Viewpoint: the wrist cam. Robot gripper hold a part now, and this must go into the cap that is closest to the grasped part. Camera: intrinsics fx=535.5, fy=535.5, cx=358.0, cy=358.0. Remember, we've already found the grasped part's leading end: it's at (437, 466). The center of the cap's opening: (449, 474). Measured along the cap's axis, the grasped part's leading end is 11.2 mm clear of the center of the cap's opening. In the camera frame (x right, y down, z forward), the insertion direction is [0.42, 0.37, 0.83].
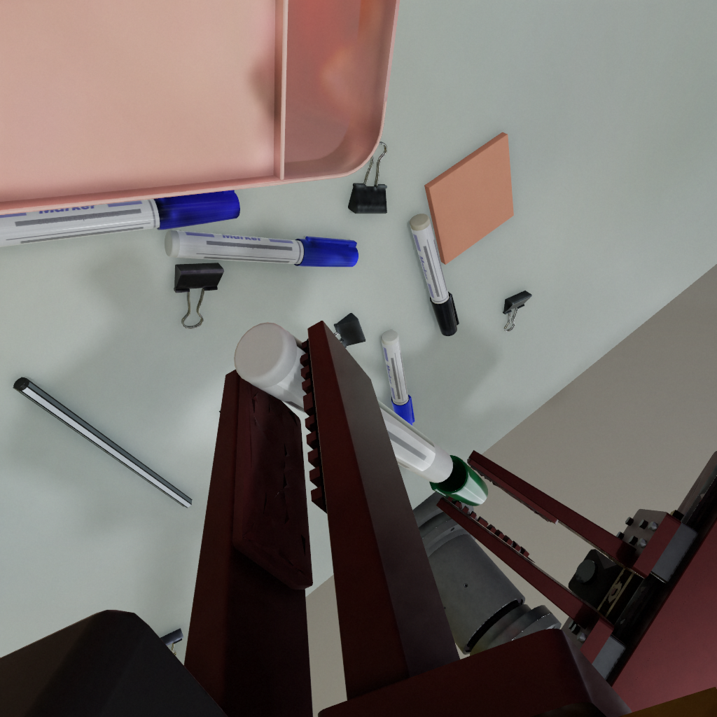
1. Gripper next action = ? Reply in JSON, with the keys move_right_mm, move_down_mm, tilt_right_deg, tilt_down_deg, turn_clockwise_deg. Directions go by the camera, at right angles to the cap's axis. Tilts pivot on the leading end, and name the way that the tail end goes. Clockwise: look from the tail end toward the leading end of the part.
{"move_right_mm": 1.7, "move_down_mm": 1.1, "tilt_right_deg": 0, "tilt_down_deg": -1, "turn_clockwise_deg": 0}
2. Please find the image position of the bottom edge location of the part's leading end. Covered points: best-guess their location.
(438, 483)
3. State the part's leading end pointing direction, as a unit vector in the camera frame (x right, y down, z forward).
[0.42, 0.36, 0.83]
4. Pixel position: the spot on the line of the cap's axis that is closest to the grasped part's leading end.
(441, 468)
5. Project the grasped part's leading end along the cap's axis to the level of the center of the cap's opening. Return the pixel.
(445, 471)
